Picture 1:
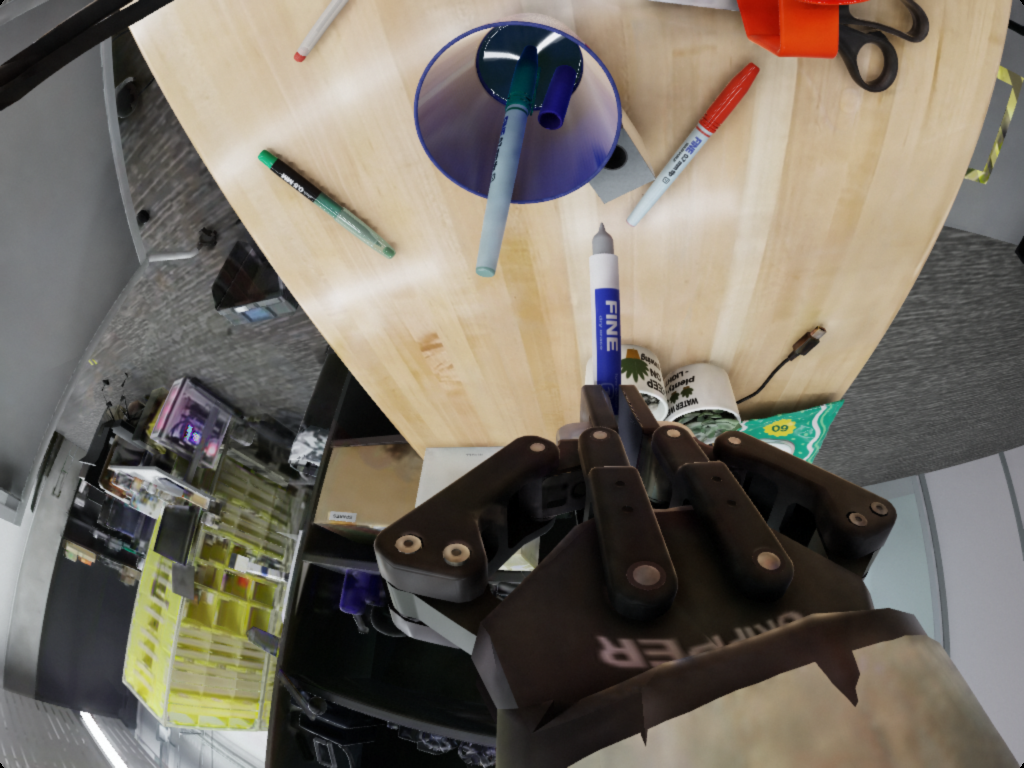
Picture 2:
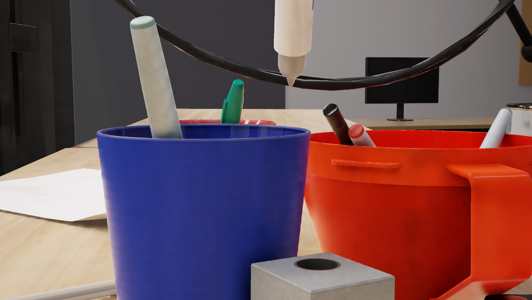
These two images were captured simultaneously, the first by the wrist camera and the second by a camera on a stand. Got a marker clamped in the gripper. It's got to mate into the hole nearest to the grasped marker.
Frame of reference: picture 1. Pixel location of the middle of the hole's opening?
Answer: [612, 157]
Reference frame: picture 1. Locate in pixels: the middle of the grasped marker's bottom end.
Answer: [601, 222]
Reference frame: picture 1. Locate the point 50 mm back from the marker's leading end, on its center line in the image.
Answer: [606, 345]
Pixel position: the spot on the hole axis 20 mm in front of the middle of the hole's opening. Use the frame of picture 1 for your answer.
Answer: [616, 175]
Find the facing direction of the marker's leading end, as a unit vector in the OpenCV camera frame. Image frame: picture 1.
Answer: [0.00, -1.00, 0.00]
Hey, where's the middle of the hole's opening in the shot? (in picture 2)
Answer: [317, 264]
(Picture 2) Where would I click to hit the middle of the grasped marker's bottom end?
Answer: [290, 86]
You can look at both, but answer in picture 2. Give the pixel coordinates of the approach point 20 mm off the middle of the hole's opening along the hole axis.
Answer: [318, 205]
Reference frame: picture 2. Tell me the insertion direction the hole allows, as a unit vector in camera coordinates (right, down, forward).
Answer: [-0.01, 0.99, 0.10]
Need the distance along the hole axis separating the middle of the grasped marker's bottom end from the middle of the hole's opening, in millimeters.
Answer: 59 mm
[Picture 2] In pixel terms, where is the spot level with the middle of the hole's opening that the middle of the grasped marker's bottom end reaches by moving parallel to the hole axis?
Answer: [289, 264]
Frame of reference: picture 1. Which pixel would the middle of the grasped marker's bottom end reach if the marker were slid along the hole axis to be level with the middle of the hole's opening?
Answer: [593, 158]
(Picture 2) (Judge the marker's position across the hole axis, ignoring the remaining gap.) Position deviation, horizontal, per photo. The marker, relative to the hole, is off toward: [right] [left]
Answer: Left
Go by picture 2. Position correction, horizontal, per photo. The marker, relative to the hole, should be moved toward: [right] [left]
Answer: Right
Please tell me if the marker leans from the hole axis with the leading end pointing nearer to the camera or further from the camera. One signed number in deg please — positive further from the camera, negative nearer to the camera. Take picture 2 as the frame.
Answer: 34
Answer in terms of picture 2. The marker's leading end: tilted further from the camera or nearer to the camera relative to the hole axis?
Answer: further
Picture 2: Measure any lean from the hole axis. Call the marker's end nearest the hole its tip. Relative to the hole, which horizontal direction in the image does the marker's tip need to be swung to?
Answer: Right
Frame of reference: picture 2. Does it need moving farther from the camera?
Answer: Yes.
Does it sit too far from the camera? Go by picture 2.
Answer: No.
